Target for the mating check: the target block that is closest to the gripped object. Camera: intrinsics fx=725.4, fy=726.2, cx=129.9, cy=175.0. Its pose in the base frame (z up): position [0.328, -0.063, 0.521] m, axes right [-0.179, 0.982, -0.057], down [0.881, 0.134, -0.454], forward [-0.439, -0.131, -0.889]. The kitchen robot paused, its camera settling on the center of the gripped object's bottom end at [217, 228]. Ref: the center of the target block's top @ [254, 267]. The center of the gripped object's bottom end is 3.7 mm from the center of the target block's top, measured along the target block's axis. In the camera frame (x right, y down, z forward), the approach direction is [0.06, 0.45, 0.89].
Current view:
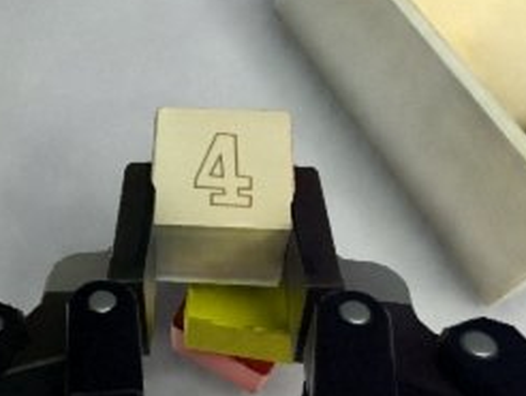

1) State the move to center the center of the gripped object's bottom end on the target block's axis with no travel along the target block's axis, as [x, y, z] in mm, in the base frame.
[7.0, 10.2, 0.0]

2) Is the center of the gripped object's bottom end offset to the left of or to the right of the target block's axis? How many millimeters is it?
Left, 10.6 mm

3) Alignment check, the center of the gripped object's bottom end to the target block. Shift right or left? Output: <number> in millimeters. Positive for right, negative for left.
10.6

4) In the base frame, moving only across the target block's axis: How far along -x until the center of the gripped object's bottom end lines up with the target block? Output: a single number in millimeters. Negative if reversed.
-7.0

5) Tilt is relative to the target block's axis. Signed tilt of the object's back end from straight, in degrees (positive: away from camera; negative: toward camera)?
+5°

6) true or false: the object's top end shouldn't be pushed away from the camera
true

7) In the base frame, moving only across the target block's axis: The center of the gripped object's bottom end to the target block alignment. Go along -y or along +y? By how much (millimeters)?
+y, 10.2 mm

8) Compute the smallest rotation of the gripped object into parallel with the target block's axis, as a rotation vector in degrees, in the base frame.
[-1, 6, 0]

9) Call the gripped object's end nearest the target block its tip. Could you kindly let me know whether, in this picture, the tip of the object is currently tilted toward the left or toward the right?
The tip is tilted toward the right.

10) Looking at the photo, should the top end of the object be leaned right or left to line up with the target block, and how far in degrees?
Right, 2°

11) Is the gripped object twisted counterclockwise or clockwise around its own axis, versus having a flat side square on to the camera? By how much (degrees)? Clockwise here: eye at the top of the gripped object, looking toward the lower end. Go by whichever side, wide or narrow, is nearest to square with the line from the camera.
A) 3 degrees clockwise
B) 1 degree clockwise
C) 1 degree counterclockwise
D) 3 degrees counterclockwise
D

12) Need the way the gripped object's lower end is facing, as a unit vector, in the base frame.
[0.10, 0.02, -1.00]

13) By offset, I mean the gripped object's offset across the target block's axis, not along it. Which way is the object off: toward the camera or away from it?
Away from the camera, 6.3 mm.

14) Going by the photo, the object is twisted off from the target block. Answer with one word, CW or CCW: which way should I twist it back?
CW

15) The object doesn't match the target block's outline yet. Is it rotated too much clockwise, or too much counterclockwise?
It's rotated too much counterclockwise.
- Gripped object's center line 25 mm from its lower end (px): [221, 172]
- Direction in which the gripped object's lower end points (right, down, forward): [0.06, 0.54, 0.84]
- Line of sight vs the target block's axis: 21 degrees
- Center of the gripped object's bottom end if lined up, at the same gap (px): [256, 262]
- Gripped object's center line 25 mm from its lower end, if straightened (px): [223, 182]
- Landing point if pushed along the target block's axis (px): [216, 234]
